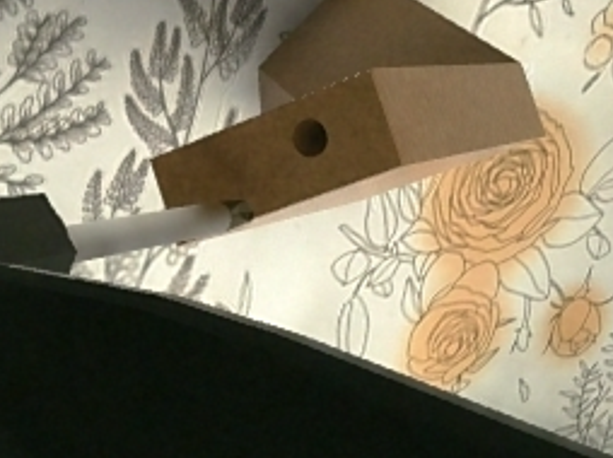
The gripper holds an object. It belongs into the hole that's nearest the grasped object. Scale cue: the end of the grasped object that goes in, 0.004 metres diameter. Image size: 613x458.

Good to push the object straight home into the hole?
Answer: No. Move the object 8 mm up in the image and 9 mm closer to the camera. Then slide it straight in.
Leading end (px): [251, 211]
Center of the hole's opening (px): [309, 138]
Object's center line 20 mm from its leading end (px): [167, 226]
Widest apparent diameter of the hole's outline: 39 px
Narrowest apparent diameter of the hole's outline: 35 px
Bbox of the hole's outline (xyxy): [292, 118, 327, 157]
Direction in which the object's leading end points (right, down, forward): [0.49, -0.08, 0.87]
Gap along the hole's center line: 3 mm
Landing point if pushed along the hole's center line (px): [263, 208]
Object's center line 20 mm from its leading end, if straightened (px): [166, 230]
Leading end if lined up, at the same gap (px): [298, 139]
